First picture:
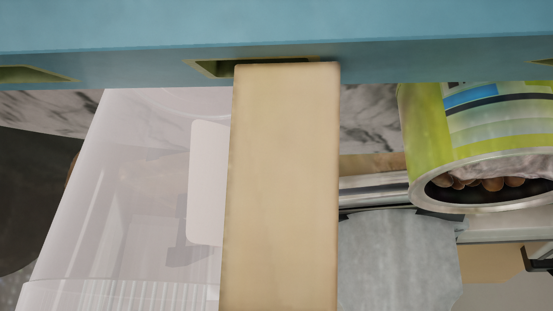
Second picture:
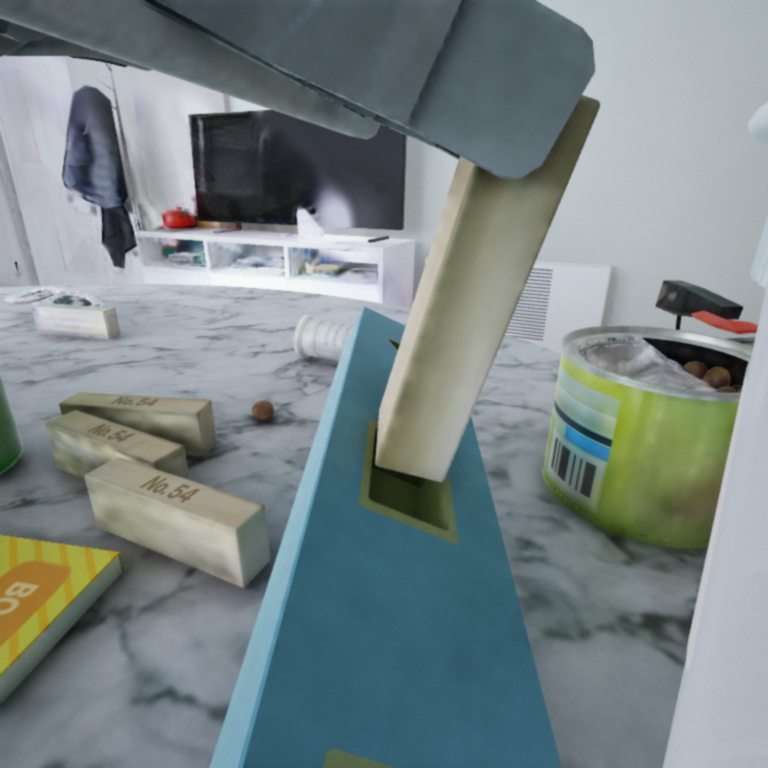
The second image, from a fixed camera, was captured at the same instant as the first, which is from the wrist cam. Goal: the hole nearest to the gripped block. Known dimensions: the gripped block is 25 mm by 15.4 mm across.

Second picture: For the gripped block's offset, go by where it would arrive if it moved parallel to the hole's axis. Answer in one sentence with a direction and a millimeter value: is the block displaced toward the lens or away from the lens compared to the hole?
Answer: It is displaced 8.0 mm away from the lens.

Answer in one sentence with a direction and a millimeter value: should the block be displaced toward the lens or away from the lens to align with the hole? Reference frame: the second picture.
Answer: It should be displaced 8.0 mm toward the lens.

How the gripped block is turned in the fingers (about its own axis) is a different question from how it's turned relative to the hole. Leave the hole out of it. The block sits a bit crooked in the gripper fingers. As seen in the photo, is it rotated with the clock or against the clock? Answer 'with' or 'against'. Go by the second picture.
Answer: against

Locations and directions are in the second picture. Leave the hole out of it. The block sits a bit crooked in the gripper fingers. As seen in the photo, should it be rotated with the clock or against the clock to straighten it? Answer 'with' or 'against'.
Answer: with

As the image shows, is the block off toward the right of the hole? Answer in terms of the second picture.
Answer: No

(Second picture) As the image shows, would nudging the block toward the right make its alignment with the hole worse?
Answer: No

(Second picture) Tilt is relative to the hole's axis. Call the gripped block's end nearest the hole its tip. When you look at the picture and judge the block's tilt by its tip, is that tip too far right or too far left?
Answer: The tip is too far right.

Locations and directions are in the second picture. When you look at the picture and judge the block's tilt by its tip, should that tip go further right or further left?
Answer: The tip should go further left.

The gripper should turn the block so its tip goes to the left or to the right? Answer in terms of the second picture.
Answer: So the tip goes to the left.
